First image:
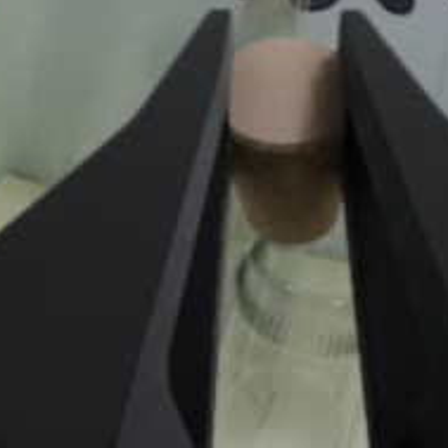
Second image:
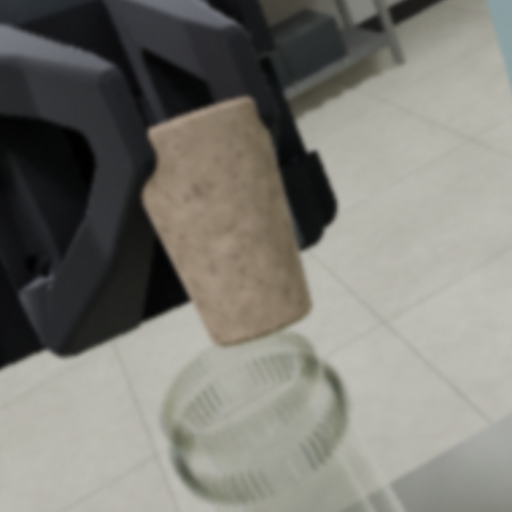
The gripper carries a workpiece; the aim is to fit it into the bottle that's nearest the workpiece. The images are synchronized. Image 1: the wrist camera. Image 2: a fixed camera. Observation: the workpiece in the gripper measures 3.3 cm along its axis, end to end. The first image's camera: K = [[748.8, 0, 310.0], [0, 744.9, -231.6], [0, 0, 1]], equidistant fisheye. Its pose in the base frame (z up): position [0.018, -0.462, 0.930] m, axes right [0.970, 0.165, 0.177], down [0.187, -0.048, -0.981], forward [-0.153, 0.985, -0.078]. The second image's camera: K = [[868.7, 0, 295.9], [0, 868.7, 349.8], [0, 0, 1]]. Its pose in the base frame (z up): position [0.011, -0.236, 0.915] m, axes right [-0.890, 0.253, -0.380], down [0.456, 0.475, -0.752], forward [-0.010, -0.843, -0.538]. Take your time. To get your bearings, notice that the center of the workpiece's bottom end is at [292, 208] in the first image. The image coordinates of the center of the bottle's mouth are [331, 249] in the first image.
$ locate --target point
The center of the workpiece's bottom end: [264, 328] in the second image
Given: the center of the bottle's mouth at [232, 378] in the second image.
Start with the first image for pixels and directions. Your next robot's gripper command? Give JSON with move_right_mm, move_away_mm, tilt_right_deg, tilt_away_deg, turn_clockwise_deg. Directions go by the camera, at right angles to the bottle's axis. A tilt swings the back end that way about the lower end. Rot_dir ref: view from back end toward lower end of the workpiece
{"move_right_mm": 8.3, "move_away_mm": -1.5, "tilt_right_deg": 7, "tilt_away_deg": 21, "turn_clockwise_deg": 0}
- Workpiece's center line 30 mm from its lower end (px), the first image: [286, 102]
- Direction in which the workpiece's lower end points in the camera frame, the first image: [0.01, 0.91, 0.41]
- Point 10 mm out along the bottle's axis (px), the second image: [205, 331]
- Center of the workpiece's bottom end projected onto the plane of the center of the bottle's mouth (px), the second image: [280, 359]
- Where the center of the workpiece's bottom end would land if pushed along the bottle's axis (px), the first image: [286, 234]
